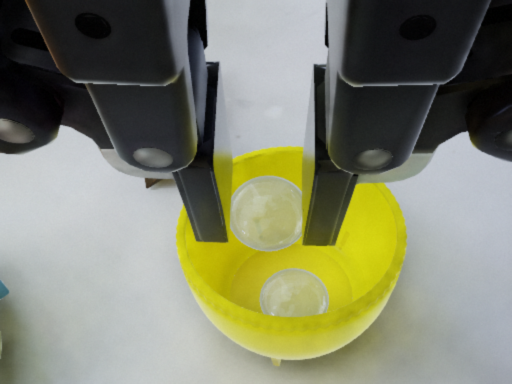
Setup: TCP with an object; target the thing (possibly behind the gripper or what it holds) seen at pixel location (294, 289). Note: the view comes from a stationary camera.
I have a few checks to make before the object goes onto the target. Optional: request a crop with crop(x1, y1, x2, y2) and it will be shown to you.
crop(130, 120, 370, 360)
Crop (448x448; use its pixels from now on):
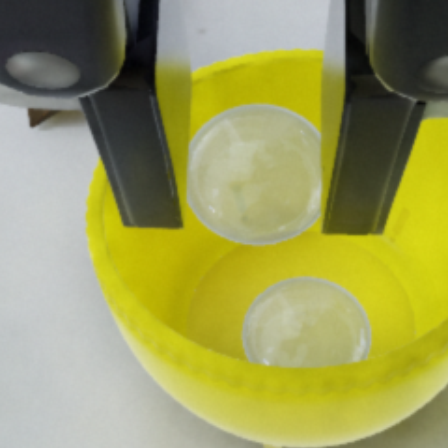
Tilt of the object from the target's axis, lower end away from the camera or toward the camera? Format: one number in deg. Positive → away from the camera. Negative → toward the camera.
3
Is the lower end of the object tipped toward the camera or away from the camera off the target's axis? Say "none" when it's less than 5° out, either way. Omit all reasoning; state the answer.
none
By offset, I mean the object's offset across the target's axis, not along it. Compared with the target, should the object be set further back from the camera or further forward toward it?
Further back
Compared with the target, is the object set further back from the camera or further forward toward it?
Further forward
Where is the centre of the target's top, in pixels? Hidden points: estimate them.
(306, 316)
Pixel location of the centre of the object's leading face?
(259, 184)
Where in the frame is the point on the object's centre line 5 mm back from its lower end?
(258, 159)
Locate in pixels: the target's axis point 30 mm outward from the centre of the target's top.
(305, 190)
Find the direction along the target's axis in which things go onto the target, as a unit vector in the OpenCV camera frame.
[0.05, 0.68, 0.73]
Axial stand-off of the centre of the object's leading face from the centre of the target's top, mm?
34 mm
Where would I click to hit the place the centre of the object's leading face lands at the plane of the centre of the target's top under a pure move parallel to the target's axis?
(267, 328)
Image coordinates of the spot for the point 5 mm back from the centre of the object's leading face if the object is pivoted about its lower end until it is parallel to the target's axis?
(257, 158)
